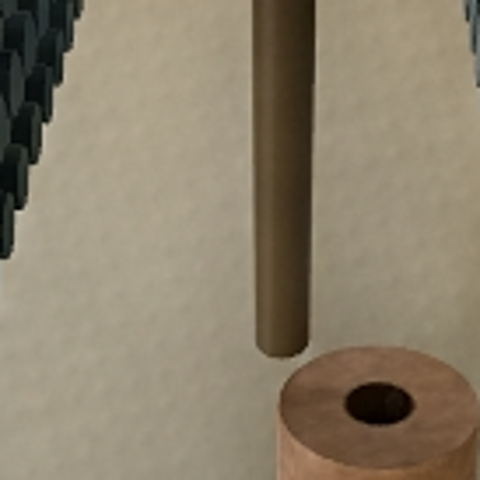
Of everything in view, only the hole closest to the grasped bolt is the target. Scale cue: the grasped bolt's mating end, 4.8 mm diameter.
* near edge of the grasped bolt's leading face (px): (281, 362)
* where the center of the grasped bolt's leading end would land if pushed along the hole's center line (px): (282, 387)
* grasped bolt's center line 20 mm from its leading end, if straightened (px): (282, 137)
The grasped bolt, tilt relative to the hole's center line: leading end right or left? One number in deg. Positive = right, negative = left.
-1
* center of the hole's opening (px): (378, 403)
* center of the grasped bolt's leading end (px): (282, 342)
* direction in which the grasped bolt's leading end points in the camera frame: [-0.03, 0.81, 0.59]
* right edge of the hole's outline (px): (412, 404)
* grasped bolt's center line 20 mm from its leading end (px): (283, 157)
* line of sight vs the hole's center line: 53°
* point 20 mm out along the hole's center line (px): (385, 204)
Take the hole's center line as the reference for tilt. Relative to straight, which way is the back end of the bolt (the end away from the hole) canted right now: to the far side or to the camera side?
Camera side
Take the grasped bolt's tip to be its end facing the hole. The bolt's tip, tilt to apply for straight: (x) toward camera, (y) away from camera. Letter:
x
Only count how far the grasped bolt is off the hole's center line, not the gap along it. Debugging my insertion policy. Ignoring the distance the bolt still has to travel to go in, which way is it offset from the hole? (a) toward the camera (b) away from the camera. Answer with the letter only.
b
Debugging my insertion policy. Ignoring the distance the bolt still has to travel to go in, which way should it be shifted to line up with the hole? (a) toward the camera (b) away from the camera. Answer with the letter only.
a
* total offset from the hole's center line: 8.7 mm
